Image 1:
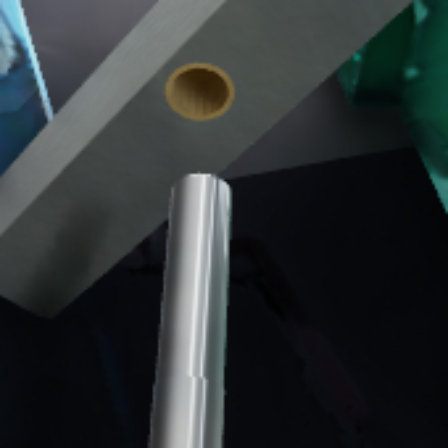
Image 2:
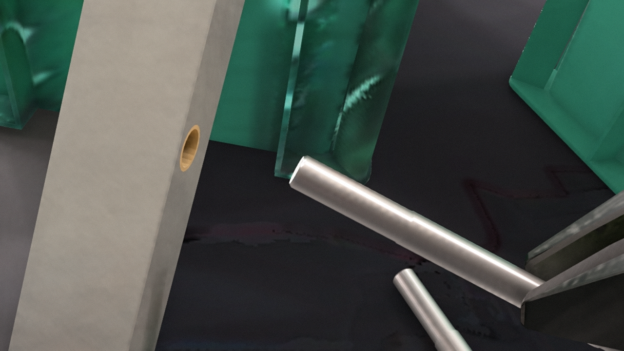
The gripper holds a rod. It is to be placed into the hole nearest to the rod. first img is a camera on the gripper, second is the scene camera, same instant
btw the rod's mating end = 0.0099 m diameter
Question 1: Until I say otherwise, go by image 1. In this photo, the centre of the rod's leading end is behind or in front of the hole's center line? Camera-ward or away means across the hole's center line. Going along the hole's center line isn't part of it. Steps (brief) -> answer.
Image 1: leading end at (201, 187), hole at (199, 92)
Image 2: leading end at (296, 169), hole at (190, 148)
Let g be the gap along the axis, d the offset away from image 1's camera, and s the offset to the right in image 1
s ≈ 1.7 mm
In image 1 it looks 15.7 mm out along the axis: 0.57 g + 0.82 d - 0.01 s = 15.7
In image 2 it looks 29.4 mm out along the axis: 0.96 g + 0.21 d + 0.21 s = 29.4
Solving: g = 30.7 mm, d = -2.2 mm
So: in front
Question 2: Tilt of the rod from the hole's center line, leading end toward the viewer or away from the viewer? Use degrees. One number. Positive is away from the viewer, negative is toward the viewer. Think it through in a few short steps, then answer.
If it were straight, the rod would be seen about 41° from end-on
It's seen about 58° from end-on
Its back end leans 58 - 41 = 17° away from the viewer, so its leading end points toward the viewer
So: -17
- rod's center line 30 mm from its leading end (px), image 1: (191, 356)
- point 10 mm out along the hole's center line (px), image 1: (197, 122)
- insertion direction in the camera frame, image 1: [0.06, -0.61, 0.79]
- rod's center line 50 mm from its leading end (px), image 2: (448, 250)
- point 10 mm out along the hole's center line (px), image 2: (223, 158)
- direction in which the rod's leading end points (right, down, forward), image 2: [-0.88, -0.46, -0.12]
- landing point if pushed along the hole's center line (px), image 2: (192, 138)
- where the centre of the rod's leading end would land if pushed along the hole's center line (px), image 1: (209, 82)
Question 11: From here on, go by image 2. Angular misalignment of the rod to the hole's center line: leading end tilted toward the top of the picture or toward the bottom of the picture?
up
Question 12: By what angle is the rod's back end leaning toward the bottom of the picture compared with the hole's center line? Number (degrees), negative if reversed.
11
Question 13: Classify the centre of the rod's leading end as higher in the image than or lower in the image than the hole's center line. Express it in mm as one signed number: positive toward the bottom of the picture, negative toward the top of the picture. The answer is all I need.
-2.9
